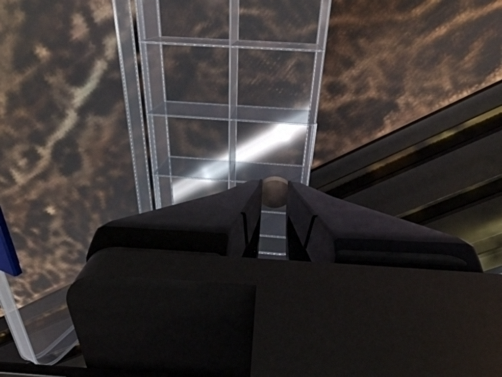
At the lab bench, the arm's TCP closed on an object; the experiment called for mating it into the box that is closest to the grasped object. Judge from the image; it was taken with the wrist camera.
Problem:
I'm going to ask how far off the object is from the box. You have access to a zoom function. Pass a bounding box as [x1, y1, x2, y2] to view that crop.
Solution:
[190, 60, 390, 260]
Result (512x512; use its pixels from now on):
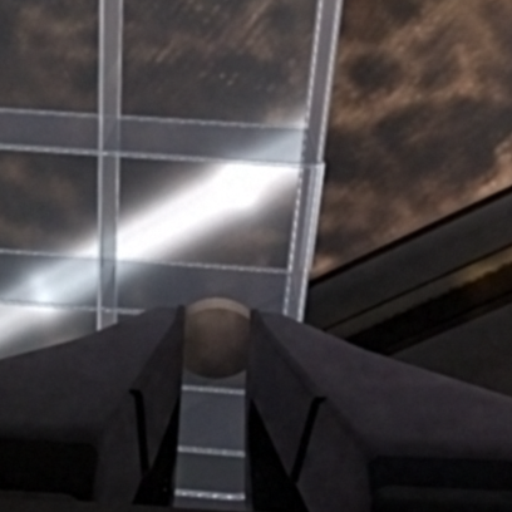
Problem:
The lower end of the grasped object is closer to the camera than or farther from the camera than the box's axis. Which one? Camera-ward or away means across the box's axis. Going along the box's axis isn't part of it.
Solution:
farther
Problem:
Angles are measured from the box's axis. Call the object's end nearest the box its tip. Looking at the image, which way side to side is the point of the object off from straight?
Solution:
Left
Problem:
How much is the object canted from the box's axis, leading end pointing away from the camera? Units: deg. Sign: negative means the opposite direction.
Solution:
-7
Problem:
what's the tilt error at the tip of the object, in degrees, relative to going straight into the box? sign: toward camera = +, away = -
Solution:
+7°
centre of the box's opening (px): (203, 241)
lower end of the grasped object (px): (216, 329)
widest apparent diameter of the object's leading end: 85 px
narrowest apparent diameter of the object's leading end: 69 px
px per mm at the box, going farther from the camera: 6.3
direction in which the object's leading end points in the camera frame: [0.04, -0.57, 0.82]
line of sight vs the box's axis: 22°
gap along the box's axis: 11 mm
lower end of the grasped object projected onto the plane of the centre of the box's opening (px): (218, 294)
